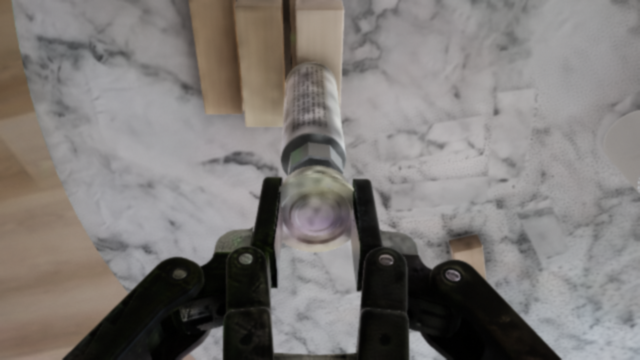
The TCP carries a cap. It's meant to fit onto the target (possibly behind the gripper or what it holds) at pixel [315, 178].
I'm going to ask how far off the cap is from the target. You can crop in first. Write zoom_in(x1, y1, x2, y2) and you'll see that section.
zoom_in(240, 80, 380, 220)
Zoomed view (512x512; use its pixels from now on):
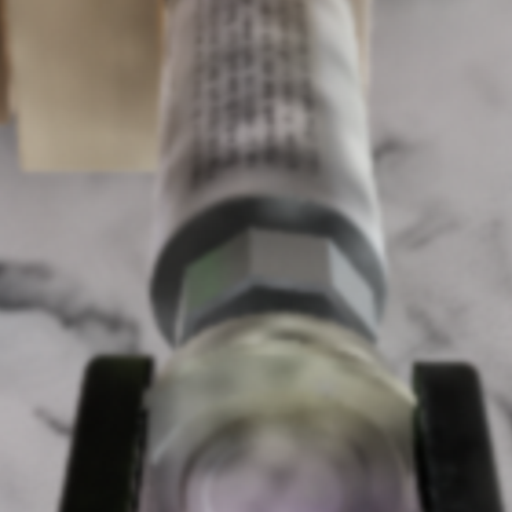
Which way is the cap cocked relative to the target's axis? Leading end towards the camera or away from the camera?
away
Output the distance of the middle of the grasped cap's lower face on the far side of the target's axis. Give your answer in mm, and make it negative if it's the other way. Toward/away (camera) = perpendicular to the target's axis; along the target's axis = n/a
-2.6
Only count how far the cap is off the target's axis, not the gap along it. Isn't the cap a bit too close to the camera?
Yes
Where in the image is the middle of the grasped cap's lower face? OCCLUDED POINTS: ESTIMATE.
[277, 425]
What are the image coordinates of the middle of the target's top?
[275, 358]
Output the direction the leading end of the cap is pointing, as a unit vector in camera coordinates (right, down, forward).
[-0.01, -0.56, 0.83]
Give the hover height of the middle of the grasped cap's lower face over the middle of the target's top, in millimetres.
15.1 mm
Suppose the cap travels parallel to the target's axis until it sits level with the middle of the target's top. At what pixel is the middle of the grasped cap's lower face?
[273, 340]
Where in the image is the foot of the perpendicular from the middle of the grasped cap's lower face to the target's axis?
[279, 443]
